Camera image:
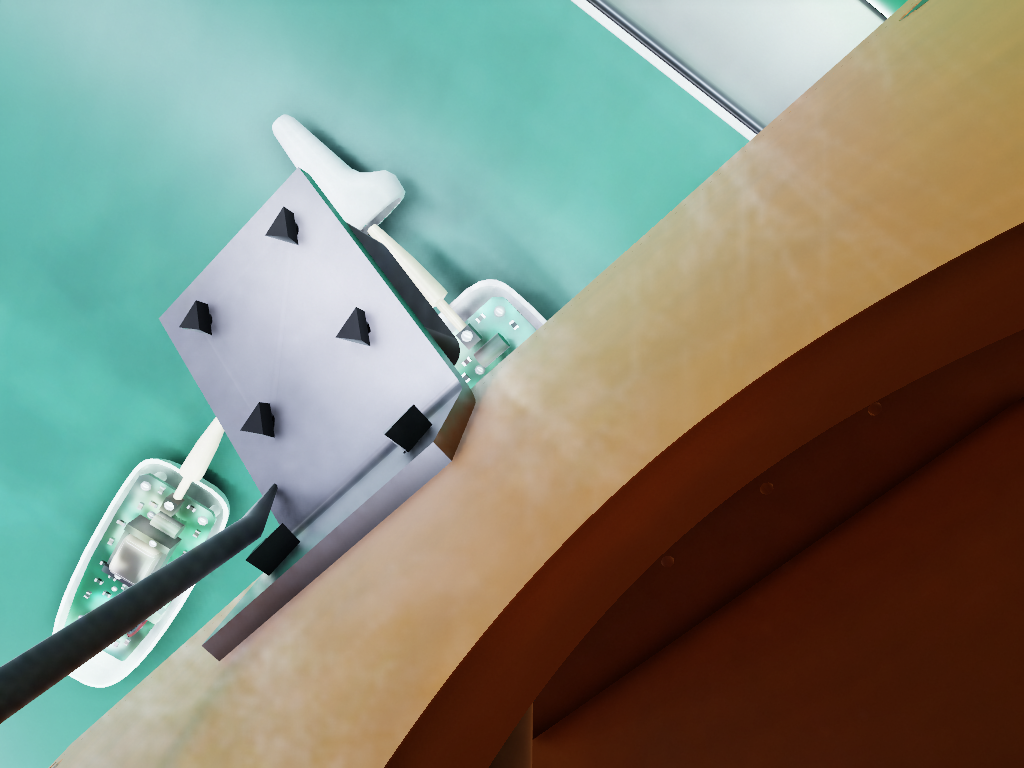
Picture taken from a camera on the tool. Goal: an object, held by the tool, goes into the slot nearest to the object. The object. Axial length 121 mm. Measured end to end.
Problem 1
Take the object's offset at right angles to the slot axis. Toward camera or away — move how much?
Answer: 10 mm away from the camera.
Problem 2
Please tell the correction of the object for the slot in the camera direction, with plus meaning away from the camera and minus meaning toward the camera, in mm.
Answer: +10 mm
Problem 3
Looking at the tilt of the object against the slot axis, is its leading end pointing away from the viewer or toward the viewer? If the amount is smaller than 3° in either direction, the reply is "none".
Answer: none
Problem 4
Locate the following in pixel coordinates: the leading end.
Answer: (371, 227)
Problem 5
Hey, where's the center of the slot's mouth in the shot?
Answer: (371, 225)
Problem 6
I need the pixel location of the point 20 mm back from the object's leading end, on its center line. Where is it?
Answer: (426, 287)
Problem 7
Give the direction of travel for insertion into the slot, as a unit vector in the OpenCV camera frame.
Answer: [-0.65, -0.74, -0.16]
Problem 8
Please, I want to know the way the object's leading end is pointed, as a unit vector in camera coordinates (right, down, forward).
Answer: [-0.67, -0.73, -0.14]
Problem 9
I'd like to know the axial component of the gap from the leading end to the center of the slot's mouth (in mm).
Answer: 2 mm
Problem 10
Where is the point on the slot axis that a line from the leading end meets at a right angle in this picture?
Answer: (377, 232)
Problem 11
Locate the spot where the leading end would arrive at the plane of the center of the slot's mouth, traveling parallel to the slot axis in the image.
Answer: (364, 220)
